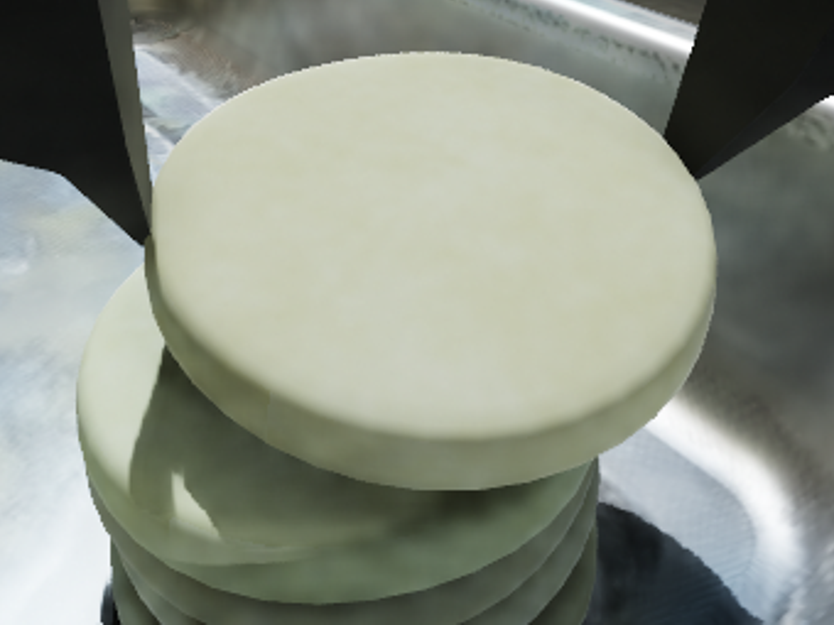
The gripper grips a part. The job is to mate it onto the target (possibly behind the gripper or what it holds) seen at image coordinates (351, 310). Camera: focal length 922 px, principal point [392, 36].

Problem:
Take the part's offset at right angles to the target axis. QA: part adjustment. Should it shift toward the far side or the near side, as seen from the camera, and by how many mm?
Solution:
Near side, 1.6 mm
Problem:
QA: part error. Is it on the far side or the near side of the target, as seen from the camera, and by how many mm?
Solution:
Far side, 1.6 mm
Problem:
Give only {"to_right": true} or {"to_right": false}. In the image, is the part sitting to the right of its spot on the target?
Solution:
{"to_right": true}
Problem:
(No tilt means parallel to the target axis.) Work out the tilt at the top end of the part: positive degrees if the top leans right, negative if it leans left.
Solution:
+3°
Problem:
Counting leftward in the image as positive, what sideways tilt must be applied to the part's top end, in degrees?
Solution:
3°
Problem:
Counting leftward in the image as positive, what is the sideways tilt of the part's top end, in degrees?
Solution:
-3°
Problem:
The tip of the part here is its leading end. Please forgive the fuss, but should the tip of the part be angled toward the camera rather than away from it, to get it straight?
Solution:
Yes
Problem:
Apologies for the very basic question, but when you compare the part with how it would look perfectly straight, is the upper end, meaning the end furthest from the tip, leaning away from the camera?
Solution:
No
